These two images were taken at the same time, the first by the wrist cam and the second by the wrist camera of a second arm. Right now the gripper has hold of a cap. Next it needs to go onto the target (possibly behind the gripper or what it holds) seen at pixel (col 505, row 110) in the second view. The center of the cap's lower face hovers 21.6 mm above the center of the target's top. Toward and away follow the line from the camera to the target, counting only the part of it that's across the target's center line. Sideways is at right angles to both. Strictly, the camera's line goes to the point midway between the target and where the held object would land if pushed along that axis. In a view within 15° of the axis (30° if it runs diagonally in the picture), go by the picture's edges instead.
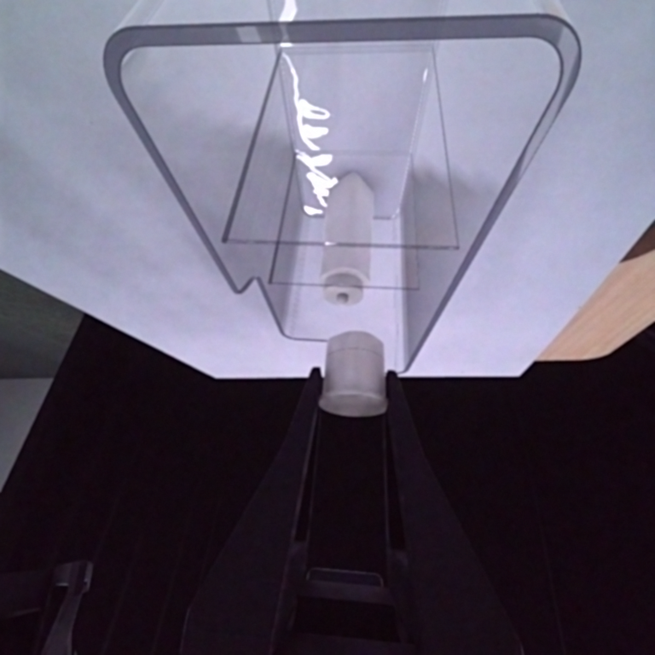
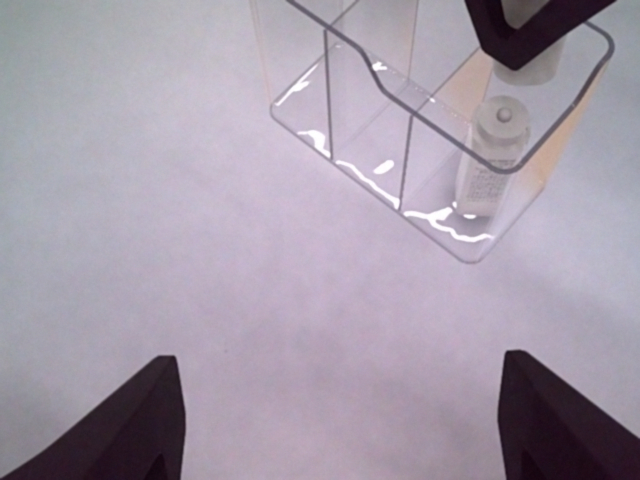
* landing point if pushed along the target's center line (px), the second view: x=512, y=96
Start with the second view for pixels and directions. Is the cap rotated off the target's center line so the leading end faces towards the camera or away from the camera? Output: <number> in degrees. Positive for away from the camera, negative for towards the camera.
-3
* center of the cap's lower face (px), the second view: x=524, y=60
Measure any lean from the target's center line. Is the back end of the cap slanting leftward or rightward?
It slants leftward.
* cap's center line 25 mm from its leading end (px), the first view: x=353, y=403
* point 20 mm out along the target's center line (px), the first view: x=339, y=343
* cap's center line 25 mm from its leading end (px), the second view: x=534, y=7
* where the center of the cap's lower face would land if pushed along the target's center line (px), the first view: x=357, y=301
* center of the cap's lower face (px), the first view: x=355, y=345
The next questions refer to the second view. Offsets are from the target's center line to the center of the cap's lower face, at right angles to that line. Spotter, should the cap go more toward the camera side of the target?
Yes
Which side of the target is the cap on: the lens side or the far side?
the far side
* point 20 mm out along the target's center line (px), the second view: x=516, y=78
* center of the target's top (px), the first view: x=342, y=303
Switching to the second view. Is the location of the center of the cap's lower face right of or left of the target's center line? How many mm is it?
right, 1 mm
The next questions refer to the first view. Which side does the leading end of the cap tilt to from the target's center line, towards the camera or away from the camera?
away
